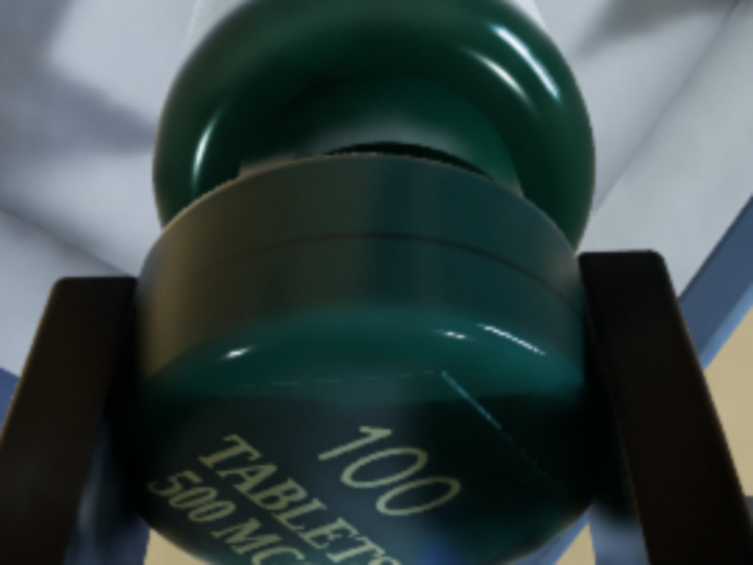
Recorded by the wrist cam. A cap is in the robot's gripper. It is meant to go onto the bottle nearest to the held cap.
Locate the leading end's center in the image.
(359, 302)
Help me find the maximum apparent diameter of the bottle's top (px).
324 px
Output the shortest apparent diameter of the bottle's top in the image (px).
289 px
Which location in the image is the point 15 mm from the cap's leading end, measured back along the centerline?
(362, 452)
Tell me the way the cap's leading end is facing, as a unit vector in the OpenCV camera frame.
[-0.01, -0.64, 0.76]
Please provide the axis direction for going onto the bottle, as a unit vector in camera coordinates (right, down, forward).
[-0.01, -0.29, 0.96]
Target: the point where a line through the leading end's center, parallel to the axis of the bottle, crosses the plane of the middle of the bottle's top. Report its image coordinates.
(357, 256)
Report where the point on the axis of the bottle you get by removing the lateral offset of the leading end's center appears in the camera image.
(388, 339)
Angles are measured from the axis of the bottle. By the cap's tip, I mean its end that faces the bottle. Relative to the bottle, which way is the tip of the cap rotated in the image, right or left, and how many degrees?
Right, 2 degrees
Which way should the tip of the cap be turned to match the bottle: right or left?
Left
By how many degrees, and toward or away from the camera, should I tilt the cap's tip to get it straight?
23 degrees, away from the camera.
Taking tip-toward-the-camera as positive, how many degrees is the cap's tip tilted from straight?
23 degrees
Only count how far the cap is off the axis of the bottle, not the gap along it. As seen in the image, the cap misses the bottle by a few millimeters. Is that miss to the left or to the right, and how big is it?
To the left, 2.3 mm
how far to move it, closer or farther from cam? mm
farther, 3.9 mm
